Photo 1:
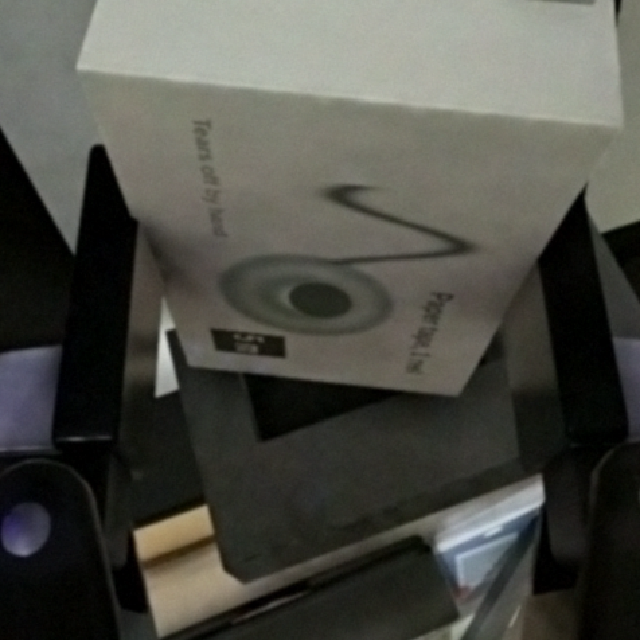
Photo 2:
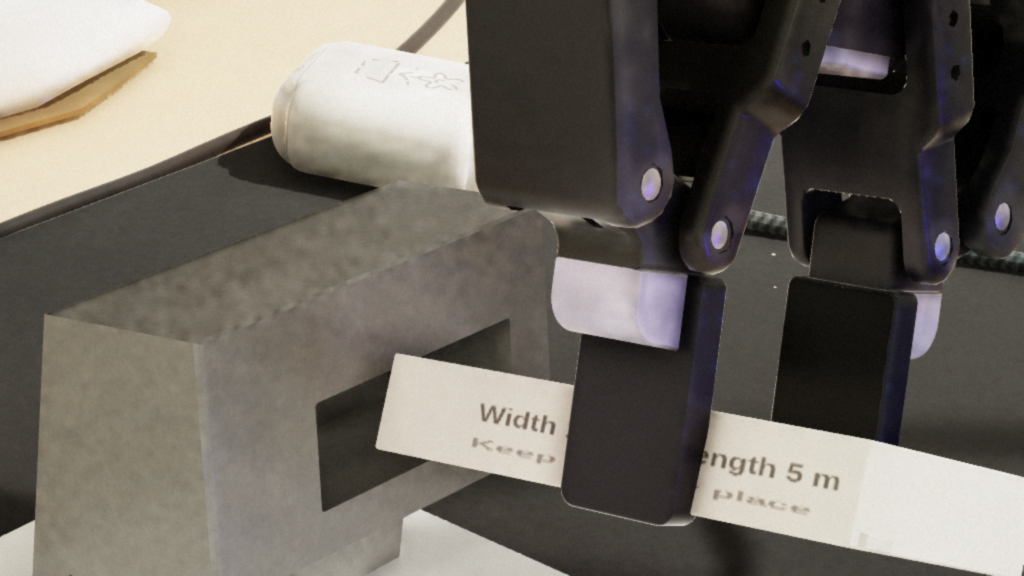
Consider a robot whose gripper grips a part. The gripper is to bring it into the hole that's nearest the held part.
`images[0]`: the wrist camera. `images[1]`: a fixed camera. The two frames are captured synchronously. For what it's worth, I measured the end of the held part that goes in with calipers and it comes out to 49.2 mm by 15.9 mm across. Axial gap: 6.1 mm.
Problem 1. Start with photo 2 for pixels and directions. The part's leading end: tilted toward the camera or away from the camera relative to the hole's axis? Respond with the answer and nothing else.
Away
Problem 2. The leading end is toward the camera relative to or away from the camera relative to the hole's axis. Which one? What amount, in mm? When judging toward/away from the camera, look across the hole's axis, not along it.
Away, 8.7 mm
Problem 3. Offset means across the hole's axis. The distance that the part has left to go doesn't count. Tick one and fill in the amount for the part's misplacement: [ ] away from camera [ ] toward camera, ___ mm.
Away from camera, 8.7 mm
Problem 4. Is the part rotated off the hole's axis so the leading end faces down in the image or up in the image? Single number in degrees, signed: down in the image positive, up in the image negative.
0.2
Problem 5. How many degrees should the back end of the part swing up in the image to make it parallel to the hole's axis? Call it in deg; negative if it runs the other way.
-0.2
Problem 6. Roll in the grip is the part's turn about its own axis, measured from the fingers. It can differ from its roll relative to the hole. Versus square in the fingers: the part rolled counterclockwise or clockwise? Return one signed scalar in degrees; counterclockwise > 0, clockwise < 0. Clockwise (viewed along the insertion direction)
-7.0
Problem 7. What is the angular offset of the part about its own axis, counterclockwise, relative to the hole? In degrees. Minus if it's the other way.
-24.3
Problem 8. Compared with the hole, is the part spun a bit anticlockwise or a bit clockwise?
clockwise
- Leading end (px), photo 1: [327, 339]
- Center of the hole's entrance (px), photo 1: [373, 350]
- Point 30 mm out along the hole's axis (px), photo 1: [376, 293]
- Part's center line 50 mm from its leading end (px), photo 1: [338, 224]
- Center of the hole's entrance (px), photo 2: [418, 411]
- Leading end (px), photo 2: [478, 420]
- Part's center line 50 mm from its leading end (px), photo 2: [718, 467]
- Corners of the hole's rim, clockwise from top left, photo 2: [314, 404], [509, 317], [514, 419], [322, 512]
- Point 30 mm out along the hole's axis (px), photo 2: [564, 441]
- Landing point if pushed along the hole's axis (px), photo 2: [450, 414]
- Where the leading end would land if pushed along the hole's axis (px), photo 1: [328, 349]
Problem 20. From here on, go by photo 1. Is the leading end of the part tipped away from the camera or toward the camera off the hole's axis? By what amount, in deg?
Away, 0.5 deg
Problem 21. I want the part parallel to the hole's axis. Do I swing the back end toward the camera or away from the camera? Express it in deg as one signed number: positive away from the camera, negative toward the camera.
0.5
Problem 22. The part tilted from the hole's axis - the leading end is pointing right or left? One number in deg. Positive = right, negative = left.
-3.7
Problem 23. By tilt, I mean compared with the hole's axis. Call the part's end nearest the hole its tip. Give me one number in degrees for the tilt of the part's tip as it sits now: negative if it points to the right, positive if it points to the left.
+3.7°
